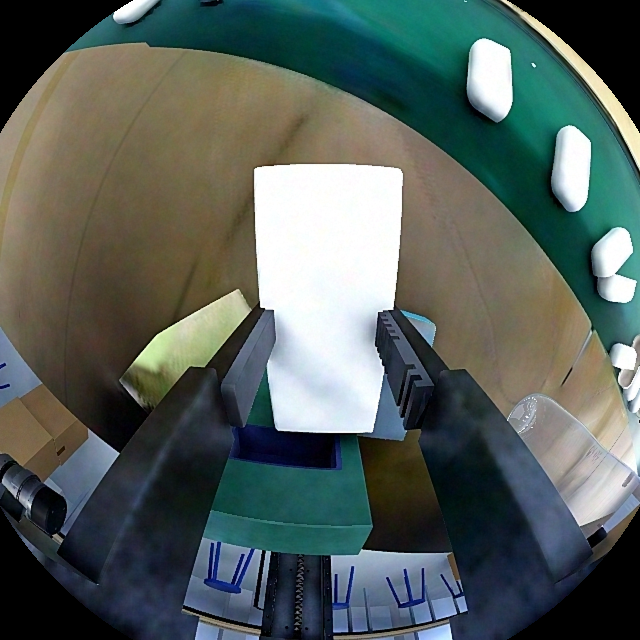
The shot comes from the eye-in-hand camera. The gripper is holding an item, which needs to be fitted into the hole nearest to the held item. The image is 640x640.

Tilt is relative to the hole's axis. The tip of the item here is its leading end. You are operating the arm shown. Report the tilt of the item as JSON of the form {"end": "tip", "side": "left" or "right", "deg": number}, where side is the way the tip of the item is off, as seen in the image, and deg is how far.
{"end": "tip", "side": "right", "deg": 5}
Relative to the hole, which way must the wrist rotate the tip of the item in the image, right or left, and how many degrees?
Left, 5 degrees
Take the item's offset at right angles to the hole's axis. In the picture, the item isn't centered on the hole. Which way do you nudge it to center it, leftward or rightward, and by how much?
Leftward, 18.7 mm
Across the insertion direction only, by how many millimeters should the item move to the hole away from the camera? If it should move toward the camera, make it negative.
-11.9 mm
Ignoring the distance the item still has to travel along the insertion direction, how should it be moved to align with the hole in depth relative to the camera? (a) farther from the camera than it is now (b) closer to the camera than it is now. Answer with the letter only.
b
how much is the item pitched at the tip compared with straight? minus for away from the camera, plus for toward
-7°
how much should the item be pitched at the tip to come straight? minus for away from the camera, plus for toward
+7°
